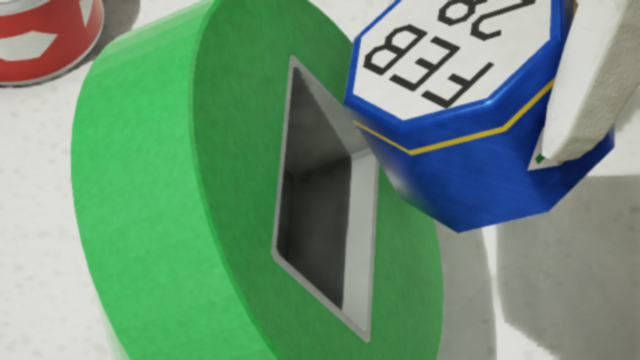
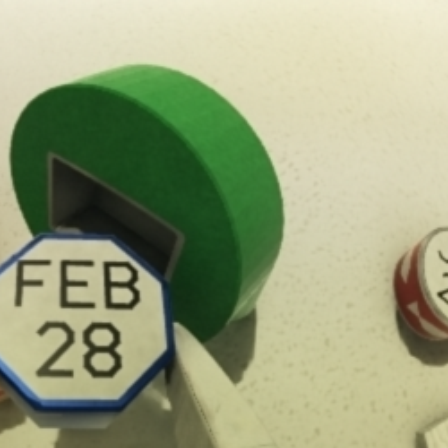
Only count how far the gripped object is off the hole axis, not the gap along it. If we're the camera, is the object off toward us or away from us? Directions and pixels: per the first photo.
away from us
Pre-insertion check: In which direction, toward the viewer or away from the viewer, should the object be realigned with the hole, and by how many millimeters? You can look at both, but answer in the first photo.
Toward the viewer, 17 mm
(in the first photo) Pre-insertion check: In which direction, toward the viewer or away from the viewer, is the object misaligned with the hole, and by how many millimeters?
Away from the viewer, 17 mm
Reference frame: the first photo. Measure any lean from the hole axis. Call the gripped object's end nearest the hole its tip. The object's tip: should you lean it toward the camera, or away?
away
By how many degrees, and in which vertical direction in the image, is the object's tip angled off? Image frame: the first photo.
5° up
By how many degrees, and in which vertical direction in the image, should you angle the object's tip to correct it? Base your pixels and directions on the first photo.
5° down
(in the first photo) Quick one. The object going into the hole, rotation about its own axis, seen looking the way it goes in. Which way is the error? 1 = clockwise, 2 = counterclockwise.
1
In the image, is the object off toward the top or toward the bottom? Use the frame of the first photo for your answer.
Top
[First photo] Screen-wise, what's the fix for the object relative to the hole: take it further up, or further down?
Take it further down on the screen.
